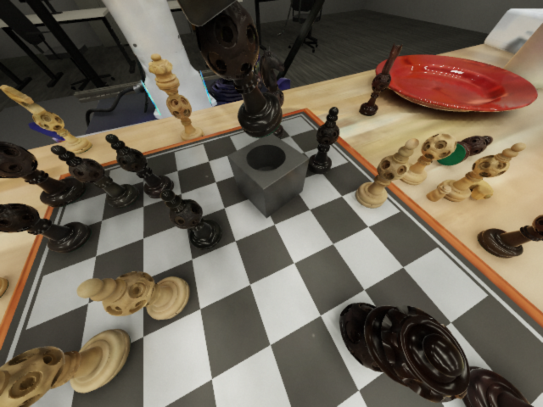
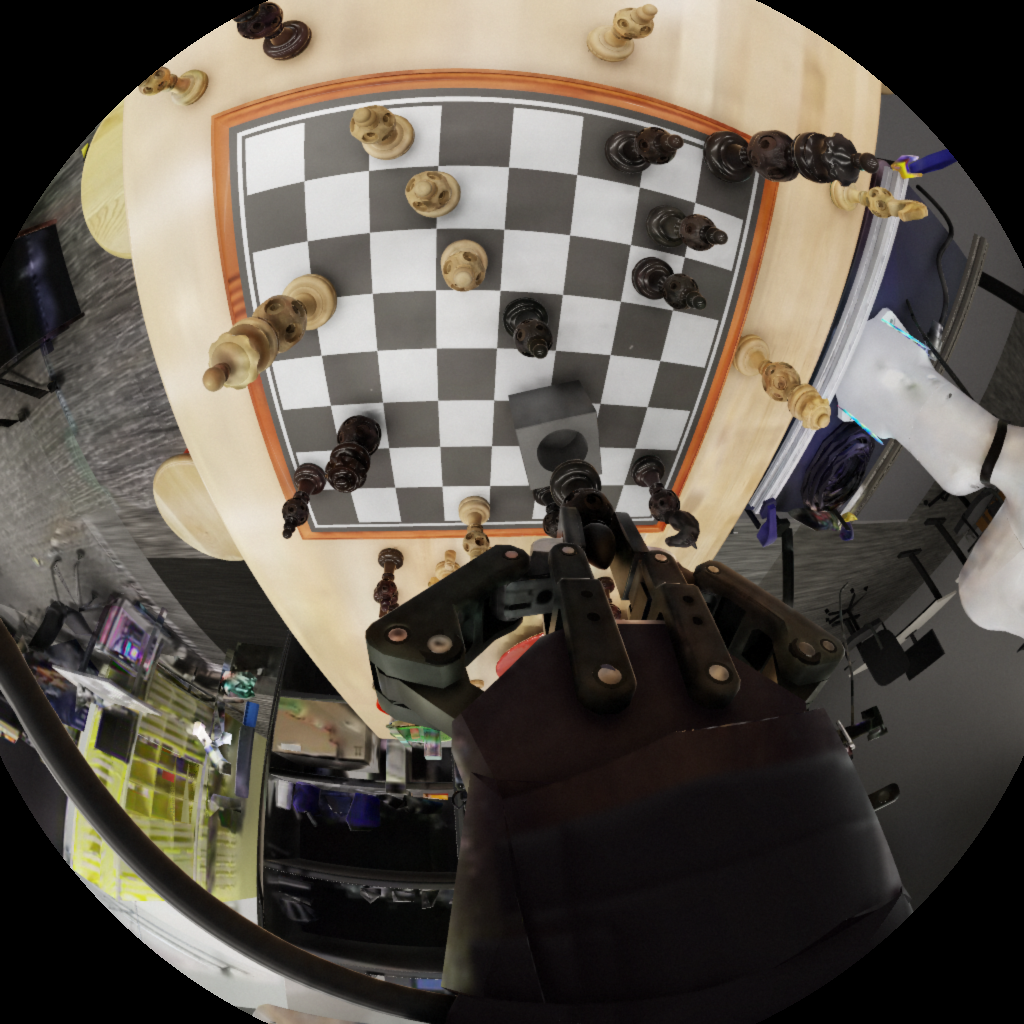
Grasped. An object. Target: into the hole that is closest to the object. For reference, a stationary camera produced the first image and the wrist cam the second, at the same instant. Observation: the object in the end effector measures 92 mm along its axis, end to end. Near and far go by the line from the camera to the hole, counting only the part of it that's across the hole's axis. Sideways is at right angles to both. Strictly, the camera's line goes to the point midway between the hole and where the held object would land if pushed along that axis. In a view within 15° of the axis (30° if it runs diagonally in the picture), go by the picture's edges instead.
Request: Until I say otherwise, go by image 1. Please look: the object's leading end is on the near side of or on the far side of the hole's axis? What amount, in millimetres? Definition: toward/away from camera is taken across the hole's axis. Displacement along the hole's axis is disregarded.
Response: 0.0 mm

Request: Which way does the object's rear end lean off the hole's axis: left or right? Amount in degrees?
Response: left, 14.6 degrees

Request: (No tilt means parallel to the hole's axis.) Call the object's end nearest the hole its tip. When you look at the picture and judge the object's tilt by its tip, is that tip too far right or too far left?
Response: The tip is too far right.

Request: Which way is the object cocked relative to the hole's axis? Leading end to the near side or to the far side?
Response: far side

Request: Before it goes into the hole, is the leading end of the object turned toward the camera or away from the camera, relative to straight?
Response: away
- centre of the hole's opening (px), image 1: [265, 156]
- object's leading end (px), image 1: [262, 121]
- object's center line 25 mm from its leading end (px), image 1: [248, 87]
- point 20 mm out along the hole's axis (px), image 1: [264, 136]
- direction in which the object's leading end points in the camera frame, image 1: [0.26, 0.30, 0.92]
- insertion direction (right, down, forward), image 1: [0.03, 0.55, 0.84]
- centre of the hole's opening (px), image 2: [562, 451]
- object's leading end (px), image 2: [573, 482]
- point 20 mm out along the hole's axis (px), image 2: [569, 470]
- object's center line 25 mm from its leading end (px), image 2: [579, 499]
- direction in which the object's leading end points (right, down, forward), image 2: [0.02, -0.42, 0.91]
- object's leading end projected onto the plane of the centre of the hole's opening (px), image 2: [563, 451]
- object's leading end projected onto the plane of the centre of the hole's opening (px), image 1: [265, 157]
